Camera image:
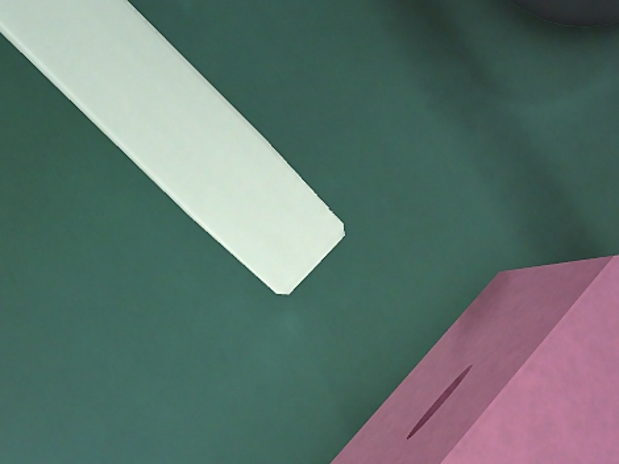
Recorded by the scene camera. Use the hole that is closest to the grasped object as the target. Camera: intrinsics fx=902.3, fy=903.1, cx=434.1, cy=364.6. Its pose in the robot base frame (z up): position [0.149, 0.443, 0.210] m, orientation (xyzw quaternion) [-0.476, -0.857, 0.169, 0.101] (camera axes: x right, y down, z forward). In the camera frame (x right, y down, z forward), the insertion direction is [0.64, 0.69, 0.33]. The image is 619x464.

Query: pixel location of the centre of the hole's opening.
(439, 401)
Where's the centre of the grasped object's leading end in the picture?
(317, 264)
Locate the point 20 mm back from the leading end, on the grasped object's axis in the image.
(227, 176)
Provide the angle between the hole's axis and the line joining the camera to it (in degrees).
69
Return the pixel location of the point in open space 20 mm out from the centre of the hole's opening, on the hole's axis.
(365, 322)
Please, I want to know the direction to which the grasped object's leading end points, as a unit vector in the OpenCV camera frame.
[0.69, 0.68, 0.24]
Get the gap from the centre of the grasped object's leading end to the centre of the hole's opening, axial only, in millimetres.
33.2
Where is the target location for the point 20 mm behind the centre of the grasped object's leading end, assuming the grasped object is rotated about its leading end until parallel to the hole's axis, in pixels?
(230, 172)
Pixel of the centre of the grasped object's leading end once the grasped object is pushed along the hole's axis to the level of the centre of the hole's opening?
(445, 400)
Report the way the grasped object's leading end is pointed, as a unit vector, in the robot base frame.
[0.09, 0.87, -0.48]
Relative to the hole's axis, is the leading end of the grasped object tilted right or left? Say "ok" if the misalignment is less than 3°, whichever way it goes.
ok
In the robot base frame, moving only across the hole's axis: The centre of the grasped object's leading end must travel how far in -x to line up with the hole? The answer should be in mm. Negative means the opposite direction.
-0.2
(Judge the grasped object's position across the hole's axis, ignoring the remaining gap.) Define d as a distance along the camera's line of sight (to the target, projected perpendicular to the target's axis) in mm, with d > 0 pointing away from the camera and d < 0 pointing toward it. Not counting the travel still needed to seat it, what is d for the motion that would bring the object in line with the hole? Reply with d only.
1.4
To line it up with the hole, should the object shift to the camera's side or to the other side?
the other side
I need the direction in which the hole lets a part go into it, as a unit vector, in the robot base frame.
[0.09, 0.82, -0.56]
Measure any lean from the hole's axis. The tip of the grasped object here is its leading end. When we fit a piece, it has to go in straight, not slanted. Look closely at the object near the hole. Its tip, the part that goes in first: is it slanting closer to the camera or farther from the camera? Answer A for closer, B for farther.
A
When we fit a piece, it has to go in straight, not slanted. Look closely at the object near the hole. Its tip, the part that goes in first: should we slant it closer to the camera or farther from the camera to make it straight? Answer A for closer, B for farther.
B
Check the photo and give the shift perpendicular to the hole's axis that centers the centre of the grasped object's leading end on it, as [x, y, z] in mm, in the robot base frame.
[0.2, -0.9, -1.3]
